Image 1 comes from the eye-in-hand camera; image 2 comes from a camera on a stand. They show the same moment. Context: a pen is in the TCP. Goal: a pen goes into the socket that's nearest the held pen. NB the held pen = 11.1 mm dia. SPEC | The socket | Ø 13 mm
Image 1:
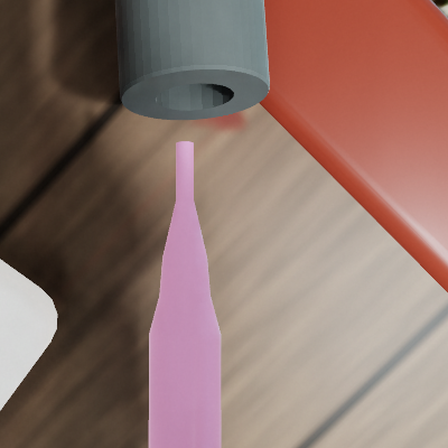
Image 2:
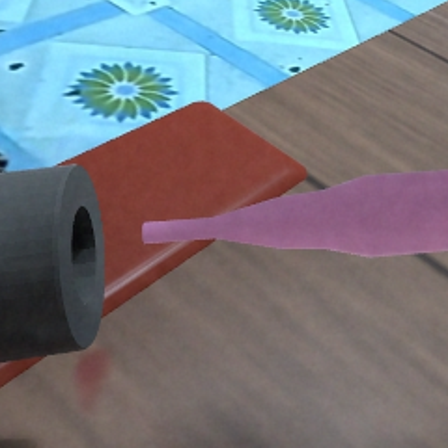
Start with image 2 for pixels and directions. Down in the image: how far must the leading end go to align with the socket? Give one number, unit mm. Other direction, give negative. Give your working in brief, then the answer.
Leading end at (144, 233), socket at (84, 253)
Gap along the axis ≈ 8.9 mm
Pushed straight in, it lands at (74, 242)
Its miss has a component of 12.8 px up in the image
Scale that way ≈ 7.6 px/mm
Offset = 12.8 / 7.6 = 1.7 mm
Answer: 1.7
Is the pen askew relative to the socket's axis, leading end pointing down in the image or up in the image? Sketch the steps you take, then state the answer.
Leading end at (144, 233)
30 mm back along its center line: (367, 215)
If it were straight, that would be at (365, 204)
The difference has a component of 11.2 px down in the image
At about 7.32 px/mm, that's 11.2 / 7.32 = 1.5 mm
Its tail end leans asin(1.5 / 30) = 3° that way, so its leading end points up in the image
Answer: Up
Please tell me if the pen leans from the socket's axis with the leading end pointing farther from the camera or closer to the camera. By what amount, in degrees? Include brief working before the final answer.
If it were straight, the pen would be seen about 81° from end-on
It's seen about 79° from end-on
Its tail end leans 81 - 79 = 2° closer to the camera, so its leading end points farther from the camera
Answer: Farther, 2°
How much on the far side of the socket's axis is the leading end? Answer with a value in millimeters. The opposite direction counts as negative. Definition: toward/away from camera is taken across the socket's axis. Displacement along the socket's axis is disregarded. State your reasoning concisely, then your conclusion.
Image 2: leading end at (144, 233), socket at (84, 253)
Image 1: leading end at (184, 143), socket at (194, 97)
Let g be the gap along the axis, d the offset away from image 2's camera, and s the offset downward in image 2
s ≈ -1.7 mm
In image 2 it looks 7.5 mm out along the axis: 0.97 g + 0.24 d = 7.5
In image 1 it looks -2.0 mm across the axis (right is positive): 0.66 d - 0.75 s = -2.0
Solving: g = 9.0 mm, d = -5.0 mm
Answer: -5.0
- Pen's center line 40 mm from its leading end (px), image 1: (185, 399)
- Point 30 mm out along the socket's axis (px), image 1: (205, 277)
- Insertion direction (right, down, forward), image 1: [-0.06, -1.00, 0.07]
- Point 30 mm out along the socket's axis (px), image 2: (301, 225)
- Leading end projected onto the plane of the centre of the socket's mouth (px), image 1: (181, 88)
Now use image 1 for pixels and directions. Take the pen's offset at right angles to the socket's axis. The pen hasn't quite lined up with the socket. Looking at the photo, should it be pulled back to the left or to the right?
It should be pulled back to the right.
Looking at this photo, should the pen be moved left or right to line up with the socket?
It should be moved right.
